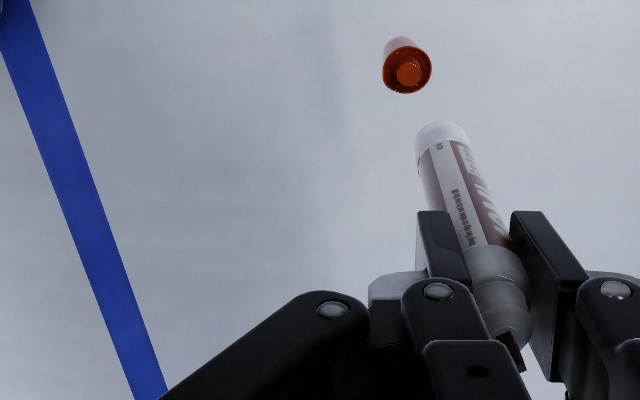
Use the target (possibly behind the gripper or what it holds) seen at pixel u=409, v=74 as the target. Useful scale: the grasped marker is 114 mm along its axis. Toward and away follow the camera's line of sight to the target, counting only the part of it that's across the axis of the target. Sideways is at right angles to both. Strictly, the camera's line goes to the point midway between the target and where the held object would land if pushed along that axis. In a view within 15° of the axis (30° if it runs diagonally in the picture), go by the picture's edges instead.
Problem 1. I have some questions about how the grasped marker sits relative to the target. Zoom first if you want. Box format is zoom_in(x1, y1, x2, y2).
zoom_in(380, 30, 560, 210)
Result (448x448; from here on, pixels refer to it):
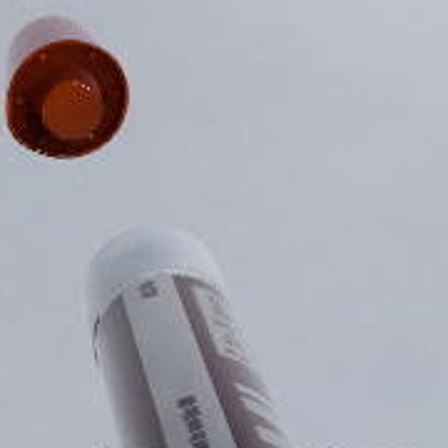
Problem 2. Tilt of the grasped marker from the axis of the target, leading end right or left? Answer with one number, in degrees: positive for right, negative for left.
1
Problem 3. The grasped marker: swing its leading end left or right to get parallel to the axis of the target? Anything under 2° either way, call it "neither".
neither
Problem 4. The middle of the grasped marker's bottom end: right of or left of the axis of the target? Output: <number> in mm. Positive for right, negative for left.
0.5
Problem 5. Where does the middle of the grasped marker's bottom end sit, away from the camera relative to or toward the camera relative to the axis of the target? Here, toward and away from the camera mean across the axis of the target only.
away
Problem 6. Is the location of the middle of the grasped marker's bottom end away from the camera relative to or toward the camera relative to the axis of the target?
away
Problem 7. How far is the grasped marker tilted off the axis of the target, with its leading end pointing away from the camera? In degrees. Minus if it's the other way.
1
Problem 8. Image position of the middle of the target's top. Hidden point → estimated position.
[72, 111]
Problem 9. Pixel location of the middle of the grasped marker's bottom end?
[150, 290]
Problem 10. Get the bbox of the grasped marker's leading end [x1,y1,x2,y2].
[80, 224, 220, 353]
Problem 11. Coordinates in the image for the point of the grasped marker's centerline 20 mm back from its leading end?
[171, 350]
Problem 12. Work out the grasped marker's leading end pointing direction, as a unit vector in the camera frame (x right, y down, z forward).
[0.02, -0.43, 0.90]
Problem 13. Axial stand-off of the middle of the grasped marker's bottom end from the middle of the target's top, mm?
42.5 mm
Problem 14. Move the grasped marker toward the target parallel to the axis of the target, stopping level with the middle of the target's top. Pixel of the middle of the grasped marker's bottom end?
[106, 183]
